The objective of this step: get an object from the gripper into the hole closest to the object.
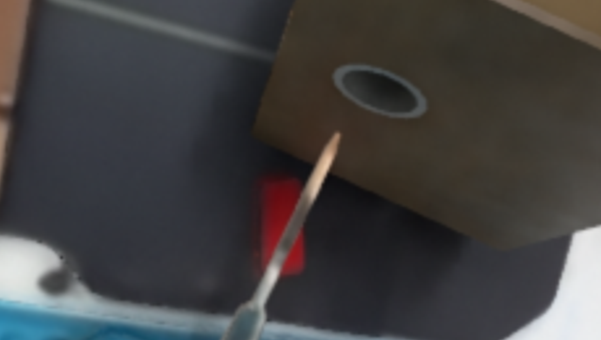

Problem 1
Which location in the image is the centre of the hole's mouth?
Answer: x=379, y=92
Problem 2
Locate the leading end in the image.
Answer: x=338, y=132
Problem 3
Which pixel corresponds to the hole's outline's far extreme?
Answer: x=371, y=107
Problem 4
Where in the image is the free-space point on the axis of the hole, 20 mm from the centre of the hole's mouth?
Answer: x=306, y=246
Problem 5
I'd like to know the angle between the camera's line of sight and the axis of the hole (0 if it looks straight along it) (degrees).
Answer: 68
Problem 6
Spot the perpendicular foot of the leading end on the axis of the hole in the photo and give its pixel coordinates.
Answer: x=361, y=129
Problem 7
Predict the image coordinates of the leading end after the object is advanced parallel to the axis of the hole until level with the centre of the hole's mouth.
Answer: x=355, y=97
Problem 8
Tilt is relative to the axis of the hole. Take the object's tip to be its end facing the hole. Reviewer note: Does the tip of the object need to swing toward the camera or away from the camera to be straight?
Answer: The tip needs to swing 4° away from the camera.
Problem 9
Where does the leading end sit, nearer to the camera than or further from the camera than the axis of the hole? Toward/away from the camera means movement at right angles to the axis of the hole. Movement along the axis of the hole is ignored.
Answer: Further
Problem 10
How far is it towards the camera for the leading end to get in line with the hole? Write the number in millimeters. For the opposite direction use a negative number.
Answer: 4
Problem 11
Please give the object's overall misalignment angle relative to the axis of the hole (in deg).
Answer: 4
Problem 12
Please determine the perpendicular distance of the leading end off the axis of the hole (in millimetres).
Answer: 5
